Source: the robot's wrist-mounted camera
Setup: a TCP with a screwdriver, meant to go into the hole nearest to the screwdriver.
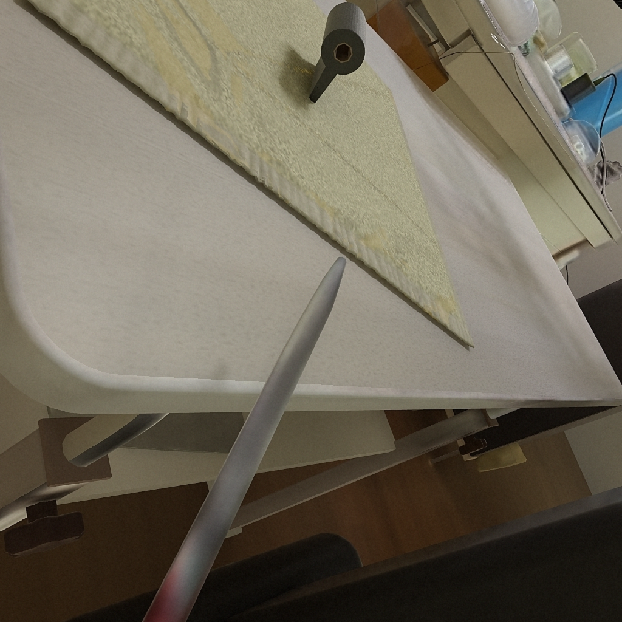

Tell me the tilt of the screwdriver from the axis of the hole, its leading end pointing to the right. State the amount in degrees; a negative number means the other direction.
16
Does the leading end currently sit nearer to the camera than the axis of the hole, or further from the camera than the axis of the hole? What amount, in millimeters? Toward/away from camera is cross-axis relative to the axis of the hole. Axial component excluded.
2 mm further
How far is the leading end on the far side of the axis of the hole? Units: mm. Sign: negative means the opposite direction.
2
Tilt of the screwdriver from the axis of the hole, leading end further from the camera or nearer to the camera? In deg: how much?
5° nearer
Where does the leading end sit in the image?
(342, 259)
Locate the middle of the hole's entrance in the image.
(342, 52)
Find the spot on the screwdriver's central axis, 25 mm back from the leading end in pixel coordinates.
(309, 324)
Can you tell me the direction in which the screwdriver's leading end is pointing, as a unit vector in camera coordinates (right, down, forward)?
[0.35, -0.67, 0.66]
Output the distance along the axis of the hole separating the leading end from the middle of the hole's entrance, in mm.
165
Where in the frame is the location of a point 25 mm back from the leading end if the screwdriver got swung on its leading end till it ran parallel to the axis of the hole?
(338, 323)
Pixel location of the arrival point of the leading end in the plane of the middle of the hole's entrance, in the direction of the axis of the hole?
(354, 58)
